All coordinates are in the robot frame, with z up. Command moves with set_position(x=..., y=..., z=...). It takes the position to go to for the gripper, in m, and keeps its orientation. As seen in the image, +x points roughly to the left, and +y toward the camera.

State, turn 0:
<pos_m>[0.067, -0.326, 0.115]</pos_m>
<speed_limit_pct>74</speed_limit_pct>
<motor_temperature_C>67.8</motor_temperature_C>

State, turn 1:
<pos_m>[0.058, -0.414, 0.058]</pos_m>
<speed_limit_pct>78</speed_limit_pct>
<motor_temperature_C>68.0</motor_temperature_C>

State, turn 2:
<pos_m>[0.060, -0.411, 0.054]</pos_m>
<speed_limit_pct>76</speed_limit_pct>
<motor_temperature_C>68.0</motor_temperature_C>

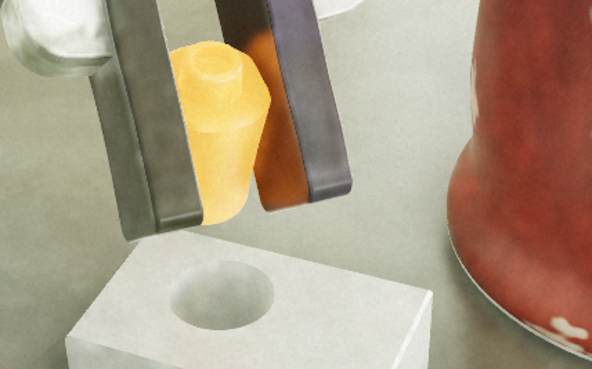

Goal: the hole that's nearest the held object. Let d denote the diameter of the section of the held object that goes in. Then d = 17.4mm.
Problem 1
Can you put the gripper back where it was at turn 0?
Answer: set_position(x=0.067, y=-0.326, z=0.115)

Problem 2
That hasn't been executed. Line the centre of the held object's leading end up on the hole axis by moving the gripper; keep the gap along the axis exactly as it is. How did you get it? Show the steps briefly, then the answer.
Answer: Now at [0.060, -0.411, 0.054]
Move by [-0.003, -0.001, 0.000]
x: 0.060 - 0.003 = 0.057
y: -0.411 - 0.001 = -0.412
z: 0.054 + 0.000 = 0.054
Final answer: set_position(x=0.057, y=-0.412, z=0.054)
